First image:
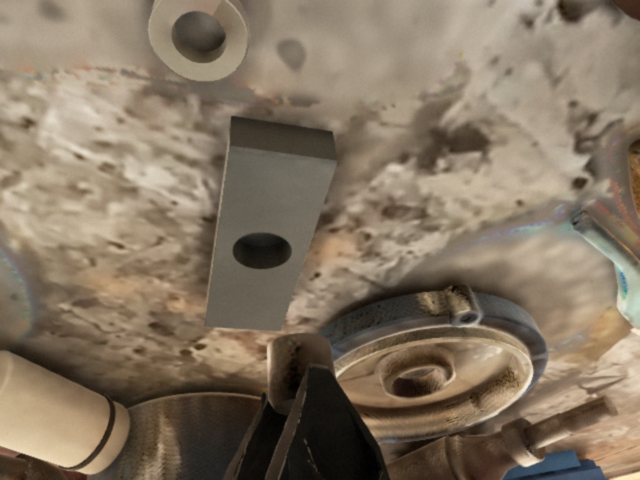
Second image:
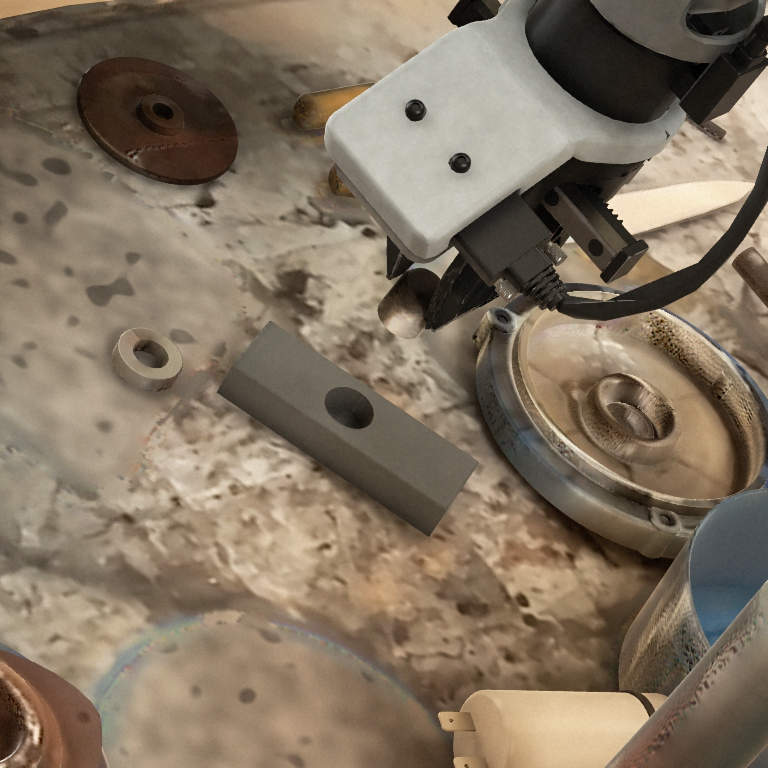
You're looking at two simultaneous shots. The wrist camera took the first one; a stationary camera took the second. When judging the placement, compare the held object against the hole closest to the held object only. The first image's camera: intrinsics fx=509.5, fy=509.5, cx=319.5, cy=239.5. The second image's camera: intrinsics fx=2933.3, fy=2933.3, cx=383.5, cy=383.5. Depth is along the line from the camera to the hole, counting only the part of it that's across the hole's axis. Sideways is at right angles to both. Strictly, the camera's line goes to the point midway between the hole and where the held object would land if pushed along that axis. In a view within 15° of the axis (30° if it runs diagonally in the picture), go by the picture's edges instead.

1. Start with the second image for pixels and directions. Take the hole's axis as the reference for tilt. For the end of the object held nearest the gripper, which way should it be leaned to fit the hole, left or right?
left
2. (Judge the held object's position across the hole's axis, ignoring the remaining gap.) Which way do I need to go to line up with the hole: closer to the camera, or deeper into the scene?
Closer to the camera.
